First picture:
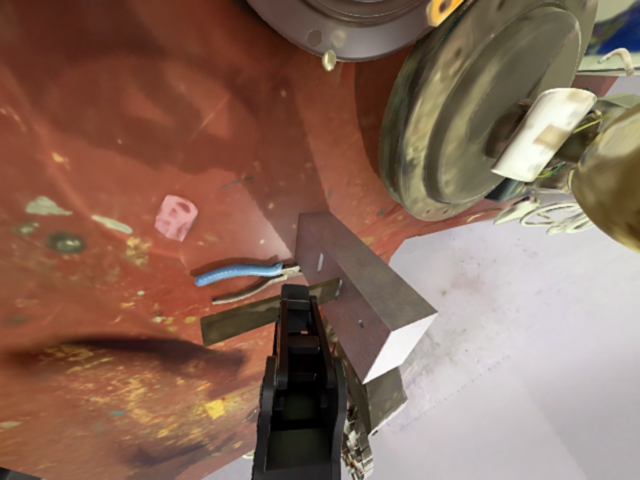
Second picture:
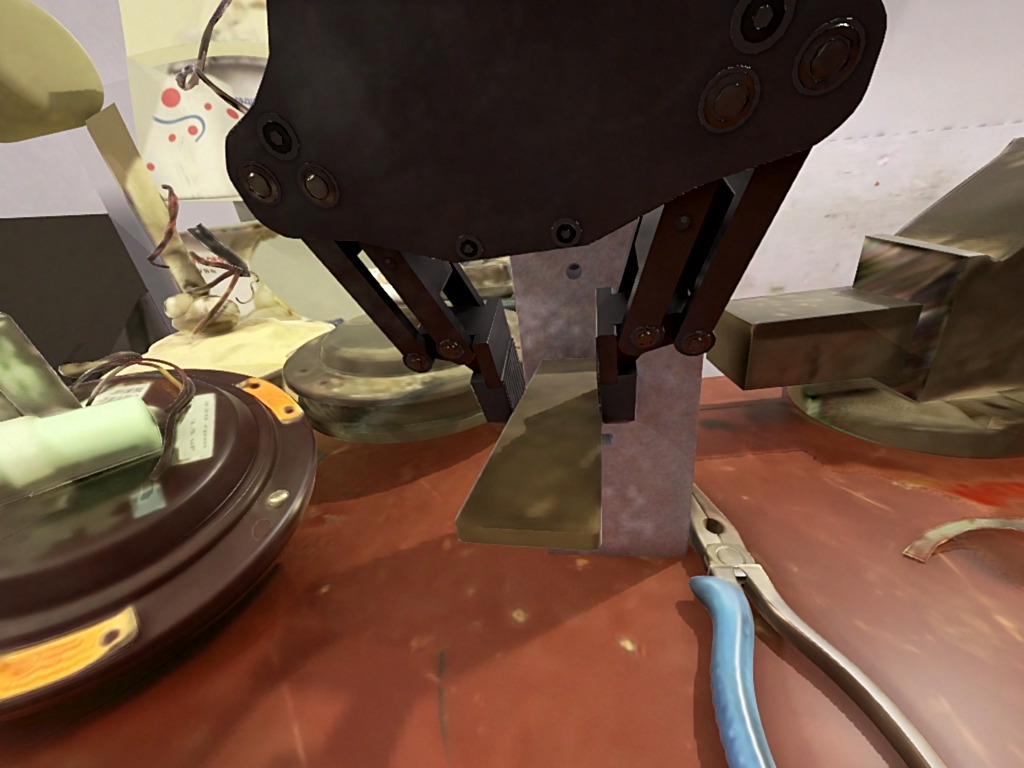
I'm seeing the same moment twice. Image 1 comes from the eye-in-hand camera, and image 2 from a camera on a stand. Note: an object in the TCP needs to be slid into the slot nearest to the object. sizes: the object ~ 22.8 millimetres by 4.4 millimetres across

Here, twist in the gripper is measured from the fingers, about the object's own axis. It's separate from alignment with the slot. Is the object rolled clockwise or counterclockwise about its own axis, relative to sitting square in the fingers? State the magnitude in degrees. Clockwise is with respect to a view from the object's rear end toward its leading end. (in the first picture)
1° clockwise
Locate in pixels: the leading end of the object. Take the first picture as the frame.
(336, 289)
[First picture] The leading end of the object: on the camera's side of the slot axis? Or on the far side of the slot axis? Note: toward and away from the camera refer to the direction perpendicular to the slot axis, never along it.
Camera's side
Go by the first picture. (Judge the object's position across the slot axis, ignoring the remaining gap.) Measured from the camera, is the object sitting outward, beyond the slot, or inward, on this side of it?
Inward
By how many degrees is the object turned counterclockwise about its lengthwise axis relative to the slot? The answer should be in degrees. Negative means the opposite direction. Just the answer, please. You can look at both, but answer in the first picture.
0
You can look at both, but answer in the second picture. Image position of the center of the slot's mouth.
(579, 363)
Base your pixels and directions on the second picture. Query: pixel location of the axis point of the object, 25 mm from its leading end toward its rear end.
(565, 385)
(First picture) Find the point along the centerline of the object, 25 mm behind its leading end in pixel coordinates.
(310, 297)
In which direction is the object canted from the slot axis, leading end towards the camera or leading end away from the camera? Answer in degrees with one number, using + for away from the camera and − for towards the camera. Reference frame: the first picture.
7
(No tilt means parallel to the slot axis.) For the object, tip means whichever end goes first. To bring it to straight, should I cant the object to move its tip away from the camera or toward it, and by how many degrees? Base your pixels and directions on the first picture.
Tip toward the camera, 7°
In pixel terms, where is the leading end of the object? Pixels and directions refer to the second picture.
(571, 363)
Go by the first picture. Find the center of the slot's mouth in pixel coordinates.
(337, 289)
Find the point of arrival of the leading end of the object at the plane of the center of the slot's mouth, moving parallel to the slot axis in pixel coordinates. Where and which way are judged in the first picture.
(339, 288)
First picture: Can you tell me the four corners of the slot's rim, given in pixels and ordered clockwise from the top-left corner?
(338, 276), (342, 281), (336, 301), (333, 296)
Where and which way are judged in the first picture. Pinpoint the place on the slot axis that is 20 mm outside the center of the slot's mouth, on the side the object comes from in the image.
(316, 294)
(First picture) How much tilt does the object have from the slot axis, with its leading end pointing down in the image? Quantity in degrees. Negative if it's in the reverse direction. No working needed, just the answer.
-3
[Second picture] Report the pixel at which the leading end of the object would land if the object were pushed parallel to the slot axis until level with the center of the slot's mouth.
(571, 360)
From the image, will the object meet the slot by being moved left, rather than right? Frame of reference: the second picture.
No
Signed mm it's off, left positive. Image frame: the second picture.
3.1 mm
